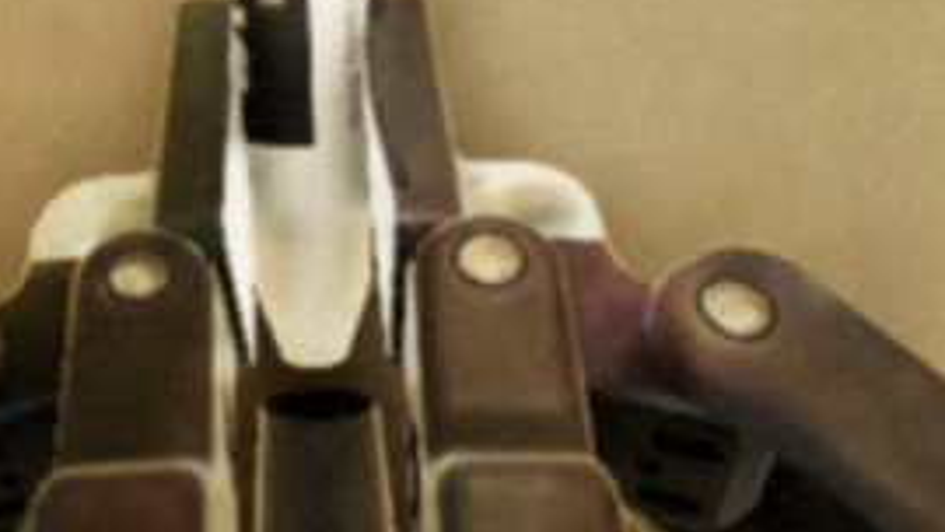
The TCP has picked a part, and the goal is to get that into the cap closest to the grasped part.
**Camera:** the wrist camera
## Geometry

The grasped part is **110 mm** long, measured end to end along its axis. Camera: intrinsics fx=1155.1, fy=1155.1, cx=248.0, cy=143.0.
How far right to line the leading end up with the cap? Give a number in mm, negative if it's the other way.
0.2
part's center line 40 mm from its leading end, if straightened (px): (301, 27)
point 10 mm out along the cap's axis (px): (315, 327)
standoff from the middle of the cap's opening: 7.6 mm
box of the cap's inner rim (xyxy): [262, 391, 374, 422]
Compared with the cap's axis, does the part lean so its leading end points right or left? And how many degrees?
0°
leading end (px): (314, 353)
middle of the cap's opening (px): (318, 406)
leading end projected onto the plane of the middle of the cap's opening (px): (317, 414)
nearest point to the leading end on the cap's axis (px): (316, 346)
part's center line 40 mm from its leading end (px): (302, 31)
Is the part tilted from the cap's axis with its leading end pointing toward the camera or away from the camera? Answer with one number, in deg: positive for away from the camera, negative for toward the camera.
12
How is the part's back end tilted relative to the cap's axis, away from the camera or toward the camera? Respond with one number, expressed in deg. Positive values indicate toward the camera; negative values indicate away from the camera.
12
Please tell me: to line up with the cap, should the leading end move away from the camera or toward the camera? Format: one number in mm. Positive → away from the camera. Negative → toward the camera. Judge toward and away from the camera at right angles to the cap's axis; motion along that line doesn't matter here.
3.6
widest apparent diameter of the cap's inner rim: 113 px
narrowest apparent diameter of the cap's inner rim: 30 px
